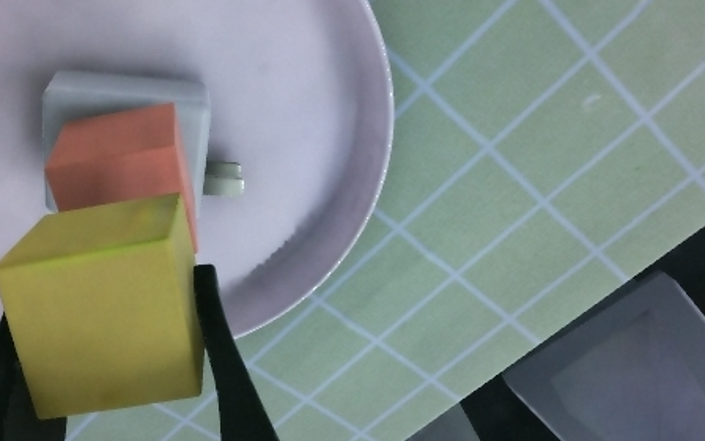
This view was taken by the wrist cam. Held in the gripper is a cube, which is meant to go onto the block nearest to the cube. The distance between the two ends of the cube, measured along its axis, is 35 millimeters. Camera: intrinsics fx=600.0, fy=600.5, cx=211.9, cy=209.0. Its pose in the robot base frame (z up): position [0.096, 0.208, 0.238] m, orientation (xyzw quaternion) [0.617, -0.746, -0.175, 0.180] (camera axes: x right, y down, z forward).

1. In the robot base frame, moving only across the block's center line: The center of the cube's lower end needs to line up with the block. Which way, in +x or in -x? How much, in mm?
+x, 3.6 mm

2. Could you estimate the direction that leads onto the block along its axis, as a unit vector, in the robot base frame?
[0.00, 0.00, -1.00]

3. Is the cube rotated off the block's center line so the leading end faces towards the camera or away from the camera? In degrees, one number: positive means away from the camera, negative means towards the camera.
+12.0

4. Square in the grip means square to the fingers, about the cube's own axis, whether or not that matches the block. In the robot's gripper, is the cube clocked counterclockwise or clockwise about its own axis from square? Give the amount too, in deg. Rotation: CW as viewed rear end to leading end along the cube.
counterclockwise, 2.9°

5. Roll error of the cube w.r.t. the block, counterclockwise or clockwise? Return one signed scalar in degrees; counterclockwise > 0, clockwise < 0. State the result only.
+0.4

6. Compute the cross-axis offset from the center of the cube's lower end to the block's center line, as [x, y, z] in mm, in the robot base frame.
[3.6, 1.6, 0.0]

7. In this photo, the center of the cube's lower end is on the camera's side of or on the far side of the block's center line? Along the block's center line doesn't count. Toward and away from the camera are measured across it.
far side
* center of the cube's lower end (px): x=127, y=267
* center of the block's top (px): x=124, y=213
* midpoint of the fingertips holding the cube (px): x=124, y=296
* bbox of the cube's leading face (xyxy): [43, 189, 208, 339]
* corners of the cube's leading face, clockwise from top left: x=43, y=214, x=181, y=189, x=208, y=318, x=77, y=339
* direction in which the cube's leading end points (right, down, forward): [0.02, -0.28, 0.96]
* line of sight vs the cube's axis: 23.2°
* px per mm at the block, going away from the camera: 3.2
